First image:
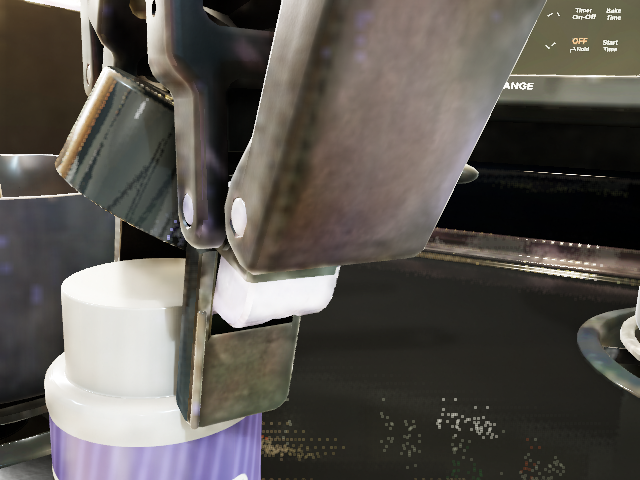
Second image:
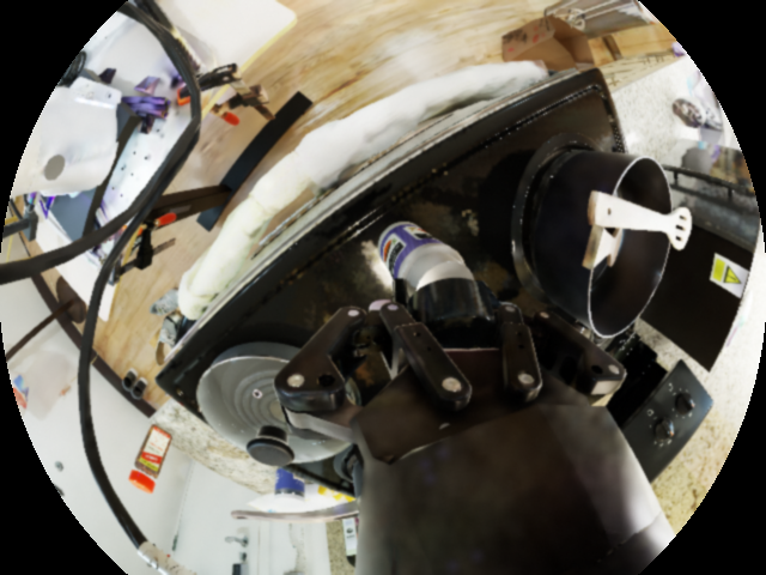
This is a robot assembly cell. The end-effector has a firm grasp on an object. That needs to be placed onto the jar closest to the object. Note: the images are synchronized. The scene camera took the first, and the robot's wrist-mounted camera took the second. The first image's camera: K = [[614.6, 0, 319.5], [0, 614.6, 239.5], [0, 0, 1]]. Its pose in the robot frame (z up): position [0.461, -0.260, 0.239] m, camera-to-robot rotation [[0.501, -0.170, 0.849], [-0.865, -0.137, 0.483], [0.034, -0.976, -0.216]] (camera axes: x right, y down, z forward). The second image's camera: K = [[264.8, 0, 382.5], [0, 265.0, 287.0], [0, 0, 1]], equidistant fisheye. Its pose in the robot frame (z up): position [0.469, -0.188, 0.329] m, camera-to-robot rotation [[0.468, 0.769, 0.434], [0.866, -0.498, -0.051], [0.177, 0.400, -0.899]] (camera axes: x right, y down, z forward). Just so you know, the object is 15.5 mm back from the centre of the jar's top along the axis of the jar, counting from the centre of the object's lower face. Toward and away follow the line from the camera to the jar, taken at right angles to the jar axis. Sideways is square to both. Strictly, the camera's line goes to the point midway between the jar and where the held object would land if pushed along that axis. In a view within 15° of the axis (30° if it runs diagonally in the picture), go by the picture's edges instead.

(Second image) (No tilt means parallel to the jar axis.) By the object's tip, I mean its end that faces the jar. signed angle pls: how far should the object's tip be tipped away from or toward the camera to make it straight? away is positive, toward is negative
+13°

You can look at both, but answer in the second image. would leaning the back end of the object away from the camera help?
no

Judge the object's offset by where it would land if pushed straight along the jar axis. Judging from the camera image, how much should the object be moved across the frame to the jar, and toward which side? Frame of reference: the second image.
3.7 mm toward the right

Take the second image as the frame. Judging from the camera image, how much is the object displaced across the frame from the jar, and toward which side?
3.7 mm toward the left

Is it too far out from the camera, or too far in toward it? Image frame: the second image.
Too far in toward the camera, 3.5 mm.

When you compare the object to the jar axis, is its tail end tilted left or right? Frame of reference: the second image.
Left

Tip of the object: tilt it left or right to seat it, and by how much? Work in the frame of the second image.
Left by 25°
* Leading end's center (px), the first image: [162, 213]
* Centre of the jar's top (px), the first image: [157, 279]
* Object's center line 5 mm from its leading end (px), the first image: [173, 191]
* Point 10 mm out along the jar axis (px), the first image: [156, 234]
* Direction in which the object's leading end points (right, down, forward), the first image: [-0.49, 0.86, 0.11]
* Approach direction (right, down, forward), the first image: [-0.03, 0.98, 0.22]
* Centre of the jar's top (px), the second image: [446, 292]
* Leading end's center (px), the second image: [448, 305]
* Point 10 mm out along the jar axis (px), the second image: [452, 300]
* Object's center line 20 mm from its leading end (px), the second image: [453, 338]
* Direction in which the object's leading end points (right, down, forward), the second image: [0.01, -0.76, 0.65]
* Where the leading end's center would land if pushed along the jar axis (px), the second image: [438, 293]
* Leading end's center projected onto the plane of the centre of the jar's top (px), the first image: [164, 285]
